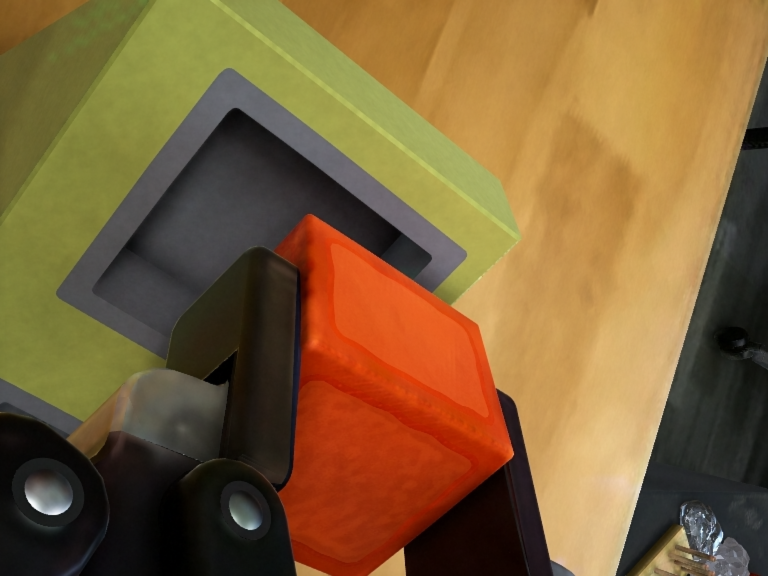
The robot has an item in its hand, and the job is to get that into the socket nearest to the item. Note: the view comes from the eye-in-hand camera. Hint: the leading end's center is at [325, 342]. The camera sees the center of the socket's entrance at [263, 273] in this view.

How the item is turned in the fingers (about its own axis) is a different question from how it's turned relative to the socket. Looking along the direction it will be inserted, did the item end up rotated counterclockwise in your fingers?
Yes
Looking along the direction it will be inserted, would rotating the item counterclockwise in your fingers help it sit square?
No
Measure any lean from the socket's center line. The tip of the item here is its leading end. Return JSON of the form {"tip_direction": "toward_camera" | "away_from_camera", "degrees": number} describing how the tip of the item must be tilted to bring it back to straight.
{"tip_direction": "away_from_camera", "degrees": 6.1}
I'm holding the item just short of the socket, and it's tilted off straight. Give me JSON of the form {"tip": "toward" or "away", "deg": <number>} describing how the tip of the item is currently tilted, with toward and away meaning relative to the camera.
{"tip": "toward", "deg": 6.1}
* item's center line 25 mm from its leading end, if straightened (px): [324, 447]
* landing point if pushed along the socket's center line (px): [326, 315]
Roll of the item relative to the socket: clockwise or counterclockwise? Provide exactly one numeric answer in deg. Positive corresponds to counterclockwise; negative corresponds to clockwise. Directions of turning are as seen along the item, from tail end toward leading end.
-0.3
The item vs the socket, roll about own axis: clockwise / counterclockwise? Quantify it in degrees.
clockwise, 0.3 degrees
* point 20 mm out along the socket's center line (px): [253, 344]
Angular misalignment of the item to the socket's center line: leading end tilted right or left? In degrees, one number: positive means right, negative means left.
-4.0
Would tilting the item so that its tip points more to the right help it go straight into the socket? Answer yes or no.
yes
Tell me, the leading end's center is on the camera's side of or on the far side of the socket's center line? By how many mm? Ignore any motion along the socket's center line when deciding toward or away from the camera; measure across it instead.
far side, 8 mm
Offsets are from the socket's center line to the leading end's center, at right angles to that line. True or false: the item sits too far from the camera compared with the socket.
True
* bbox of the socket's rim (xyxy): [87, 104, 439, 407]
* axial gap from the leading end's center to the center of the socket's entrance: 8 mm
